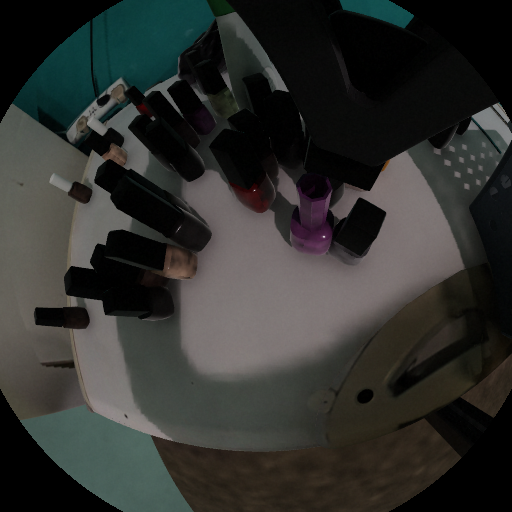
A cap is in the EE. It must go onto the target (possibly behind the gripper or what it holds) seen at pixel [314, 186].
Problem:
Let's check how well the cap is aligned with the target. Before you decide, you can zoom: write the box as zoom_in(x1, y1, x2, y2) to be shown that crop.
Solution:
zoom_in(280, 60, 480, 260)
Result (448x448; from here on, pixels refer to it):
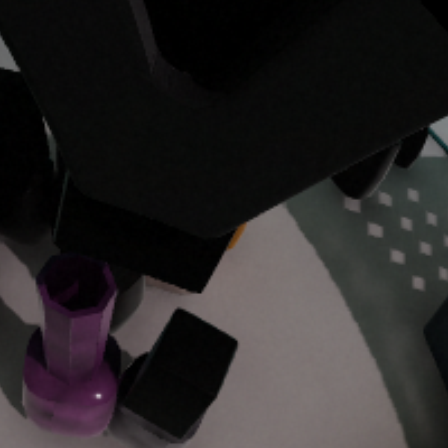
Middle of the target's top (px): (76, 282)
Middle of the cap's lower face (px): (139, 216)
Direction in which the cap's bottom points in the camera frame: [0.10, 0.27, 0.96]
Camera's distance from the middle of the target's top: 8.4 cm
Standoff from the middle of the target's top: 25 mm
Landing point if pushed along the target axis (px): (120, 305)
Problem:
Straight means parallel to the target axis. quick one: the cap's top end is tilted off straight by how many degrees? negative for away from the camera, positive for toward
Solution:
-6°
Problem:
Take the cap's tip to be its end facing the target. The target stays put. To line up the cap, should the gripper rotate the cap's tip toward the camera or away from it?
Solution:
Rotate the tip 6° away from the camera.
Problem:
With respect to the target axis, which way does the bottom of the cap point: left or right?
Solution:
Left
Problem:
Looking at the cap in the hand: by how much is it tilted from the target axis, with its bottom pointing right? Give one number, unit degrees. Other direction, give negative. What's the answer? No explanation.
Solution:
-7
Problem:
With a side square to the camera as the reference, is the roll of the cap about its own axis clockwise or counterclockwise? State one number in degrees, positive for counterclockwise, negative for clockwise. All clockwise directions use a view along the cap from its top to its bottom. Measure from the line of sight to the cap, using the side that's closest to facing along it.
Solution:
6
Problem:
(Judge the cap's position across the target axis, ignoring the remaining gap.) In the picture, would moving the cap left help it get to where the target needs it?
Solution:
Yes
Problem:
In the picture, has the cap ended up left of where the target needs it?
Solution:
No
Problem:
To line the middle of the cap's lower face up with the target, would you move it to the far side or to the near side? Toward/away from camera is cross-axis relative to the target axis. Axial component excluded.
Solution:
Far side
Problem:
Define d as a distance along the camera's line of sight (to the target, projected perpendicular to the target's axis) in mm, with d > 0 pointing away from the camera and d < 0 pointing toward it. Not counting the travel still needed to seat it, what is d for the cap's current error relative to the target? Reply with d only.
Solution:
-3
